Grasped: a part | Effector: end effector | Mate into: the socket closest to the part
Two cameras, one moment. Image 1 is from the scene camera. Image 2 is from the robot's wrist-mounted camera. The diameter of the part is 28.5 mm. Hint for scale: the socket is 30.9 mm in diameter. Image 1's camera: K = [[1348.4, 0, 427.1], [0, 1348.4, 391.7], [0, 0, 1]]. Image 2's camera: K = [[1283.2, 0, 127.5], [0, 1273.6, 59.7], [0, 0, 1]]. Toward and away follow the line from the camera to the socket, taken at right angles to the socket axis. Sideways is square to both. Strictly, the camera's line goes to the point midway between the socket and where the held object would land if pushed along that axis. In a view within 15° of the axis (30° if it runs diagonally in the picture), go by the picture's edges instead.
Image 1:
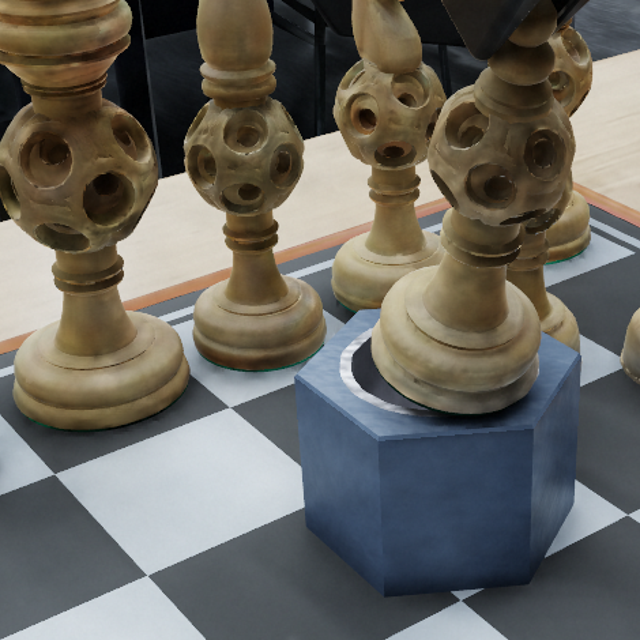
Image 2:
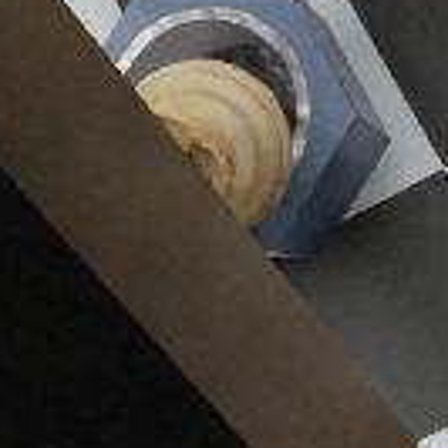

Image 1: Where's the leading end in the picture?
(454, 356)
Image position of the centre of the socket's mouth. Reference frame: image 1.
(439, 363)
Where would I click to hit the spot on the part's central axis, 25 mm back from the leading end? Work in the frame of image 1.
(478, 240)
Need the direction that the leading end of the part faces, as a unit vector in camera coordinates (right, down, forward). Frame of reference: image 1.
[-0.14, 0.70, 0.70]
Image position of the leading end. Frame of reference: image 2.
(203, 149)
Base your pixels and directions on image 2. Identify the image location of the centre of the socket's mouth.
(204, 112)
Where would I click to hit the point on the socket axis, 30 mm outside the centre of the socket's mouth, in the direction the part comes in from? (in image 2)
(142, 82)
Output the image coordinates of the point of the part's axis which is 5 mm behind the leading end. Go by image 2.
(197, 154)
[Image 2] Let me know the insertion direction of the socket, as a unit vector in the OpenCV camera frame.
[0.34, 0.18, 0.92]
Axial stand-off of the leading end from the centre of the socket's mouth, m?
0.0051 m
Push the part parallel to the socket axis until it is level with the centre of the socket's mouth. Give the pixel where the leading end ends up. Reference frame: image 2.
(212, 153)
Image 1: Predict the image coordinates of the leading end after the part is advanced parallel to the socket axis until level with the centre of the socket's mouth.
(454, 382)
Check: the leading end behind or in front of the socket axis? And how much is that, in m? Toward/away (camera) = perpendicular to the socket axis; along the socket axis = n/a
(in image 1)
0.0064 m in front
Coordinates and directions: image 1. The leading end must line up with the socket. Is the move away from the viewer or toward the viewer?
Away
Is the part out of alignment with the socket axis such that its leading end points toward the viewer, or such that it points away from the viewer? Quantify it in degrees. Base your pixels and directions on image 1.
13° away
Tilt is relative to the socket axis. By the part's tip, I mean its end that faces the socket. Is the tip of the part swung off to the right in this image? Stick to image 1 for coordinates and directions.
No.
